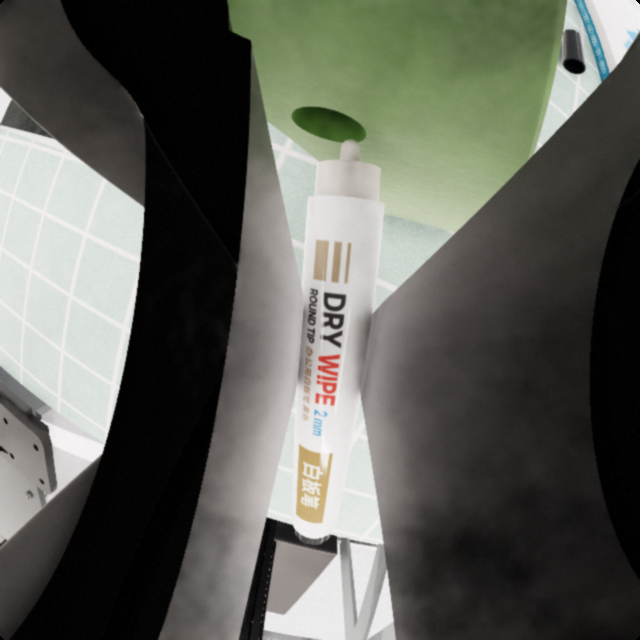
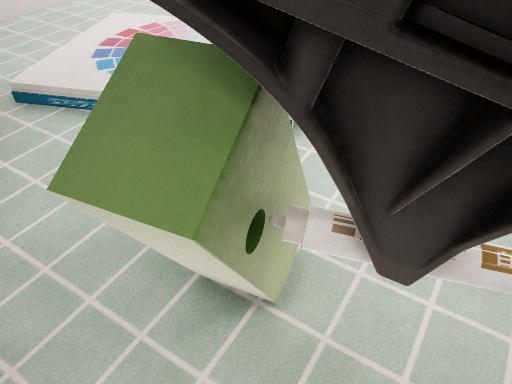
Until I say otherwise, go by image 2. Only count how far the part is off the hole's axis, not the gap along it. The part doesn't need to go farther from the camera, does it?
No, it doesn't.

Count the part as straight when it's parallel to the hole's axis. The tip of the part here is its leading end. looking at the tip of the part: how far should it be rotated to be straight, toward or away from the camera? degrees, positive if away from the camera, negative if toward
+13°

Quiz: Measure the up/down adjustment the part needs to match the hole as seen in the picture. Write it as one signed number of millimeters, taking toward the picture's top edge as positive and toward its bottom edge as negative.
-5.8 mm

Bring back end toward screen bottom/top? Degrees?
Toward screen bottom, 5°

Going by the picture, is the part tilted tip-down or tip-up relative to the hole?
tip-down

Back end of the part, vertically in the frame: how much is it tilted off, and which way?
5°, up
